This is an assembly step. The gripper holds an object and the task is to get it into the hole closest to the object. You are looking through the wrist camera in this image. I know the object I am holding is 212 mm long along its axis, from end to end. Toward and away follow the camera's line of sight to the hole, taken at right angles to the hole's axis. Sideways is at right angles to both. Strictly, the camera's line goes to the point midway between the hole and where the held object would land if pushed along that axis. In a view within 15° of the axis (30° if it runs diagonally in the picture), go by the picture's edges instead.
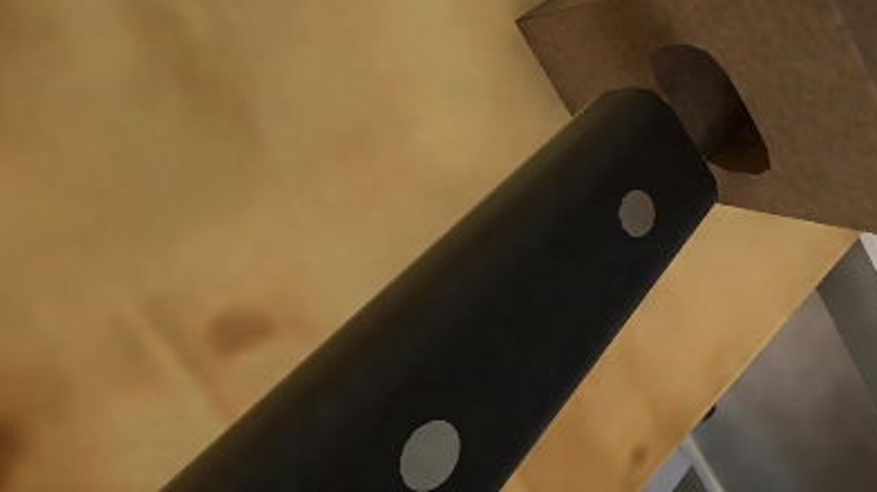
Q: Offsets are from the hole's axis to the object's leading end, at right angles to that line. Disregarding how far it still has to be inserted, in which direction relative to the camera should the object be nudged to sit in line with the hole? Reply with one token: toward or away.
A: toward
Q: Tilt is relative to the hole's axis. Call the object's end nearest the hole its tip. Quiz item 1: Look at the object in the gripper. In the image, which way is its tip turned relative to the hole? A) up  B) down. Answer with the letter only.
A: A
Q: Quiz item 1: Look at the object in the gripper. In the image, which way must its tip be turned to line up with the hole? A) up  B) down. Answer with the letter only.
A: B
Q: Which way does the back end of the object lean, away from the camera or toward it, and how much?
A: Toward the camera, 12 degrees.
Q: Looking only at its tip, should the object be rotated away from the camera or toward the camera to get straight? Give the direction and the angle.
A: Toward the camera, 12°
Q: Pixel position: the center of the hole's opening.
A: (708, 110)
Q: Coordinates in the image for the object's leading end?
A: (654, 147)
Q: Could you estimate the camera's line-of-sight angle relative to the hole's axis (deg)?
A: 60
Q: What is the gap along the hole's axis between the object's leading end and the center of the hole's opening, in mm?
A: 12
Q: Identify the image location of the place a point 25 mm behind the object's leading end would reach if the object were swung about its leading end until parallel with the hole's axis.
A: (546, 243)
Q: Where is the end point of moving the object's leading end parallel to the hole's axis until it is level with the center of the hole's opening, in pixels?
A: (699, 108)
